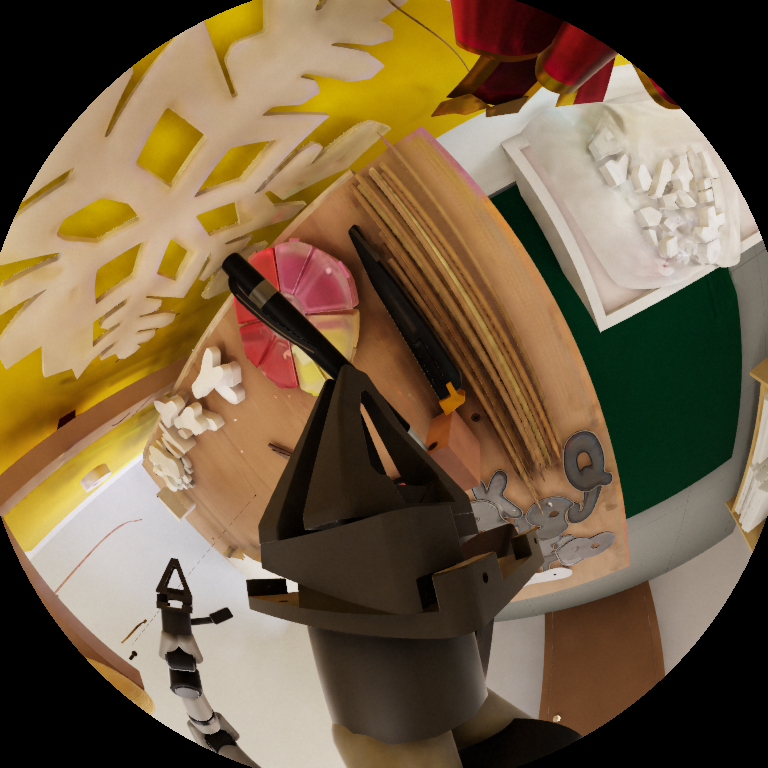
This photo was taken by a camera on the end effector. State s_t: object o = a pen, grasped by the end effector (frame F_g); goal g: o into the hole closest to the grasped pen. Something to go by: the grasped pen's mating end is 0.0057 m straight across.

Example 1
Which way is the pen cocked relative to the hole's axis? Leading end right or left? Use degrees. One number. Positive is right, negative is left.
5
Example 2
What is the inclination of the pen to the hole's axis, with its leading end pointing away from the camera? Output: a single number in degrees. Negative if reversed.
11
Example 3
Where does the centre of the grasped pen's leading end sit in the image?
(426, 450)
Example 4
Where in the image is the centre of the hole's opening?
(432, 446)
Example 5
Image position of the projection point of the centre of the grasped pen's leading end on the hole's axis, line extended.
(431, 444)
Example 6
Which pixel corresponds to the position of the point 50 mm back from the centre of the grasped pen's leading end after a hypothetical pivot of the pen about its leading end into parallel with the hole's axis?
(370, 385)
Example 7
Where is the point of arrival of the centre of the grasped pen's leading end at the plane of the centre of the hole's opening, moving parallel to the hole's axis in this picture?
(428, 452)
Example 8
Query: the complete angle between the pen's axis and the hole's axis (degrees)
12°
